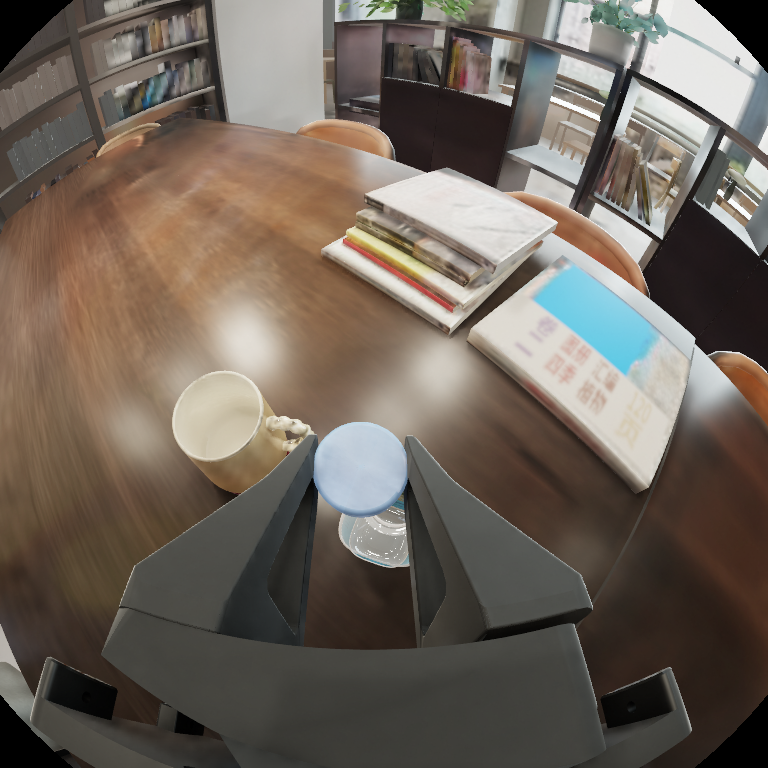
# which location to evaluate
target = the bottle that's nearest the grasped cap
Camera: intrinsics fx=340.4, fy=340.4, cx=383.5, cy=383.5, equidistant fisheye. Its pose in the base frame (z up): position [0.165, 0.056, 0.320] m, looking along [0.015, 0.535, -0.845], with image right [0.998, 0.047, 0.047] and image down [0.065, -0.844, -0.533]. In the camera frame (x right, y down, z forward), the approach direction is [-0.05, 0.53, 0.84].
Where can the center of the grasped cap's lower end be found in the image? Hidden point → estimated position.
(361, 474)
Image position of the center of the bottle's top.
(397, 496)
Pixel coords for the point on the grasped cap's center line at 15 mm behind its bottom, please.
(360, 467)
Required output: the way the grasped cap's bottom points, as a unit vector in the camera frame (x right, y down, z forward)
[-0.05, 0.41, 0.91]
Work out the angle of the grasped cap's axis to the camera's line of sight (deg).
9°
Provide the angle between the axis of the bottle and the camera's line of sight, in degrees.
14°
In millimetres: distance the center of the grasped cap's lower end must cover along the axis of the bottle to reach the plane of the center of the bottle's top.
Can't tell exactly from nearly end-on: roughly 33 to 50 mm. A side view would settle it.
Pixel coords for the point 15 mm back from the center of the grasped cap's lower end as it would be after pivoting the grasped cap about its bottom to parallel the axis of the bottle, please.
(360, 460)
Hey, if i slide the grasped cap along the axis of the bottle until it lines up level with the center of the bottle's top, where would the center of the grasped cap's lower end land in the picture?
(362, 498)
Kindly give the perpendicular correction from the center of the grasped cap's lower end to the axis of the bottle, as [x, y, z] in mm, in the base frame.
[15.6, 1.5, 0.0]
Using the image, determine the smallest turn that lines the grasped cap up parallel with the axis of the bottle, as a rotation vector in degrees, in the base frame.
[-8, -1, 0]
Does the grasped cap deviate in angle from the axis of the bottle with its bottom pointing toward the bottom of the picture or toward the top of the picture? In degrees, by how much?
up, 8°
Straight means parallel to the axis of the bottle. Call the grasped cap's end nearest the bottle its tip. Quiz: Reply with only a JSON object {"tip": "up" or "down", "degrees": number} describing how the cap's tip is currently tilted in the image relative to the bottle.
{"tip": "up", "degrees": 8}
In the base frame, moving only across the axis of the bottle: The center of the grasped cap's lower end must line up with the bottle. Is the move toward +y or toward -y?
+y
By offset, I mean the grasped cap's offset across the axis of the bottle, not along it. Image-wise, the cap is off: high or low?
Low
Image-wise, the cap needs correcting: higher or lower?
Higher
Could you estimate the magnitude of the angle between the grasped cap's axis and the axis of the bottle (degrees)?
8°
